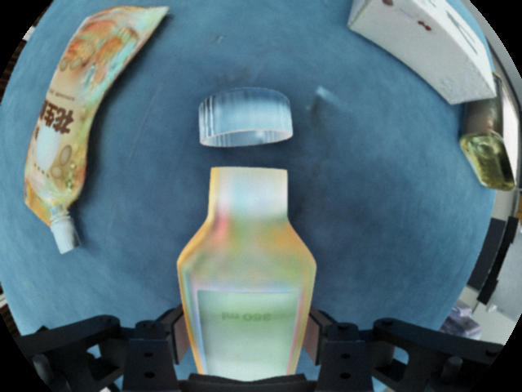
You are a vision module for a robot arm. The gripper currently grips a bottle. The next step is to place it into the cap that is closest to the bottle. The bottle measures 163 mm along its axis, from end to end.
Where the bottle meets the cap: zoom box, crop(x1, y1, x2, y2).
crop(150, 102, 440, 392)
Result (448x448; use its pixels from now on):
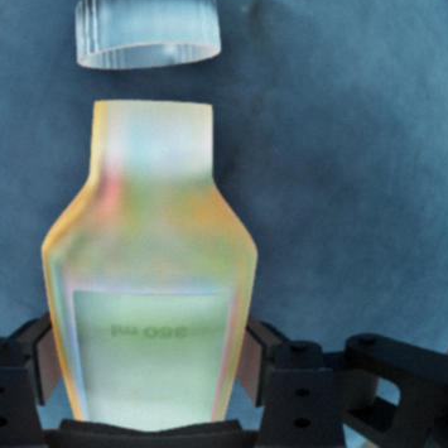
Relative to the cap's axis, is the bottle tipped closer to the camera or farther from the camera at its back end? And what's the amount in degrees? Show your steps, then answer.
If it were straight, the bottle would be seen about 89° from end-on
It's seen about 88° from end-on
Its back end leans 89 - 88 = 1° closer to the camera, so its leading end points farther from the camera
So: 1° closer
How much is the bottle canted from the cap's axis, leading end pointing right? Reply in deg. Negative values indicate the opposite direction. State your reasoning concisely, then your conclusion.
Leading end at [153, 103]
50 mm back along its center line: [149, 266]
If it were straight, that would be at [167, 264]
The difference has a component of 18.6 px left
At about 3.17 px/mm, that's 18.6 / 3.17 = 5.9 mm
Its back end leans asin(5.9 / 50) = 7° that way, so its leading end points right
So: +7
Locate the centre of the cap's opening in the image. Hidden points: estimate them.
[149, 57]
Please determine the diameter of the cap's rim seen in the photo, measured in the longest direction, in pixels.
131
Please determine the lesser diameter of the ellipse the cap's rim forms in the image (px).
23
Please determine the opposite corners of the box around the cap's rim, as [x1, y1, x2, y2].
[84, 43, 215, 68]
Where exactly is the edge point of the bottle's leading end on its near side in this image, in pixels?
[153, 100]
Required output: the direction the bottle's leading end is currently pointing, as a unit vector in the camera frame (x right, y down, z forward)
[0.04, -1.00, -0.09]
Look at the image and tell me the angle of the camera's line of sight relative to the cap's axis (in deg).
80
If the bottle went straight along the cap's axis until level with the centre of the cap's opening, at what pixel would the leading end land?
[149, 57]
